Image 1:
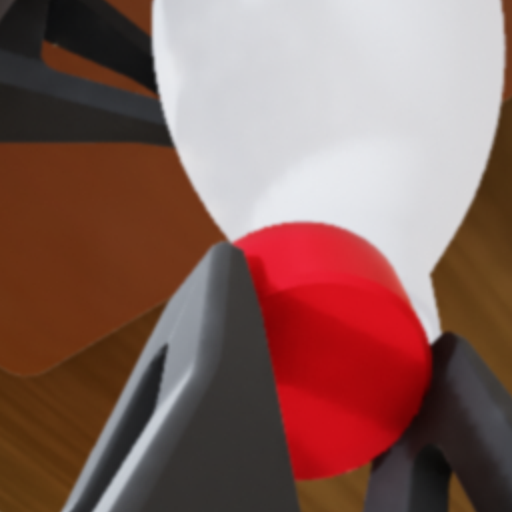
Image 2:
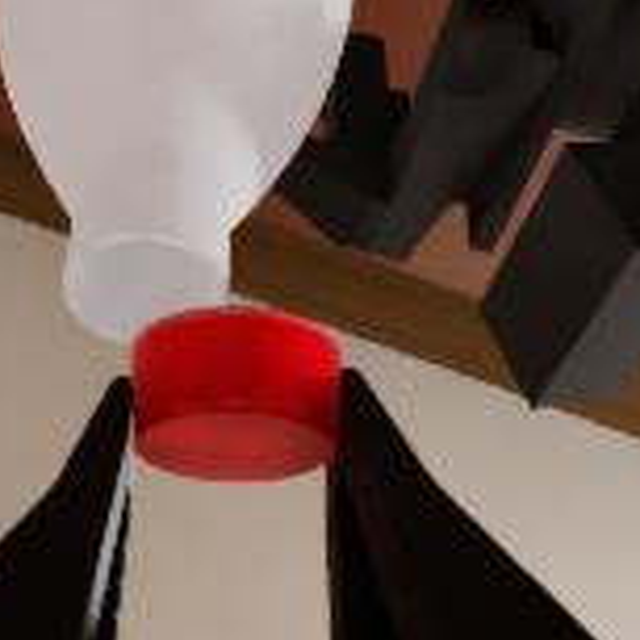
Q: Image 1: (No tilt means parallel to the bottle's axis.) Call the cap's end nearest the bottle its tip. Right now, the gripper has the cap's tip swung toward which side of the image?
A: Left
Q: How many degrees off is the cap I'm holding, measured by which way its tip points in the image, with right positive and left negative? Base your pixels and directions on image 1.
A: -8°
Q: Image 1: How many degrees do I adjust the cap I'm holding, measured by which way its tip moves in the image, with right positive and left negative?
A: 8°
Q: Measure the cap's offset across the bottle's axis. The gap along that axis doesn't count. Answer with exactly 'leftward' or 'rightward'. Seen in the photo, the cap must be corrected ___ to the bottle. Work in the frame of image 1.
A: rightward
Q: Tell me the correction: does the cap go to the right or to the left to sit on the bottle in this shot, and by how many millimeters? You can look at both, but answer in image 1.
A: To the right, 8.8 millimeters
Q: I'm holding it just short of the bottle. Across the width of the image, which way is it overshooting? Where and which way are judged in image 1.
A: To the left.
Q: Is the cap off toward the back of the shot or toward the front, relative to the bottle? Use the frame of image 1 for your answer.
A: Toward the front
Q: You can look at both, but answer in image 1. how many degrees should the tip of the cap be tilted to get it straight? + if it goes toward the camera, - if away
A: +12°
